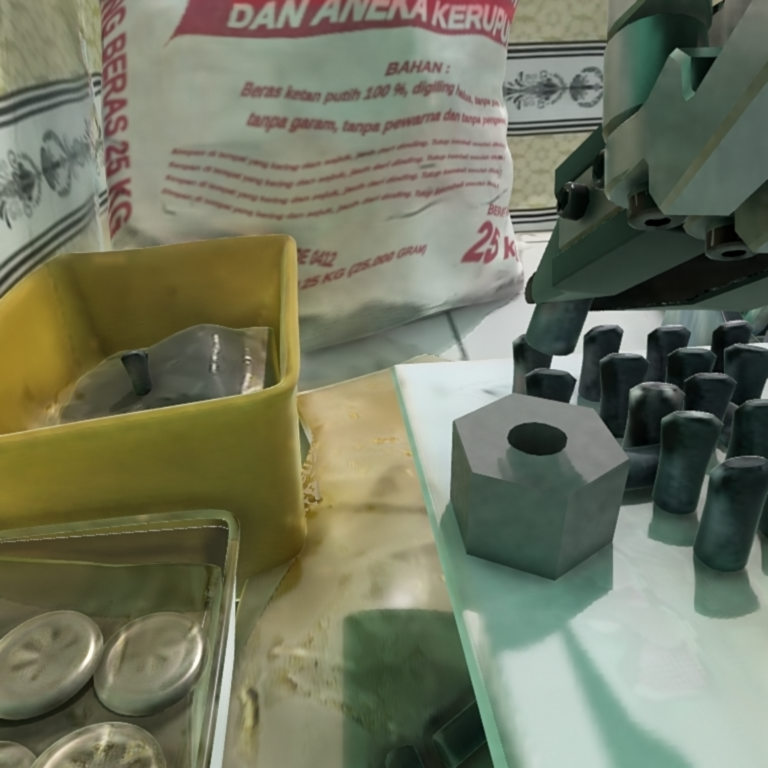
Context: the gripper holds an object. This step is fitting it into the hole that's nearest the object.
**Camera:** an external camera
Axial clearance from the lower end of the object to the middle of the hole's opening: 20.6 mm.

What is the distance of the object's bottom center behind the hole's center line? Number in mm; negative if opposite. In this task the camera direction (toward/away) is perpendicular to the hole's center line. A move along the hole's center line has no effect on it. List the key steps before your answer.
Bottom at (548, 345), hole at (537, 438)
Gap along the axis ≈ 20.6 mm
Pushed straight in, it lands at (539, 421)
Its miss has a component of 16.6 px away from the viewer
Scale that way ≈ 2.41 px/mm
Offset = 16.6 / 2.41 = 6.9 mm
So: 6.9

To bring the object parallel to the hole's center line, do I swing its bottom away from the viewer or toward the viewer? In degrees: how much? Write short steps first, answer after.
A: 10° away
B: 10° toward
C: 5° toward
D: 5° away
Bottom at (548, 345)
10 mm back along its center line: (563, 304)
If it were straight, that would be at (553, 303)
The difference has a component of 1.4 px away from the viewer
At about 1.85 px/mm, that's 1.4 / 1.85 = 0.8 mm
Its back end leans asin(0.8 / 10) = 5° that way, so its bottom points toward the viewer
So: D

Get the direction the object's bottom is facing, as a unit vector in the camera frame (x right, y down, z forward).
[-0.19, 0.85, 0.49]

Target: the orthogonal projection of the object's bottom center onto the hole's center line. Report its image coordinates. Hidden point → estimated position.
(546, 359)
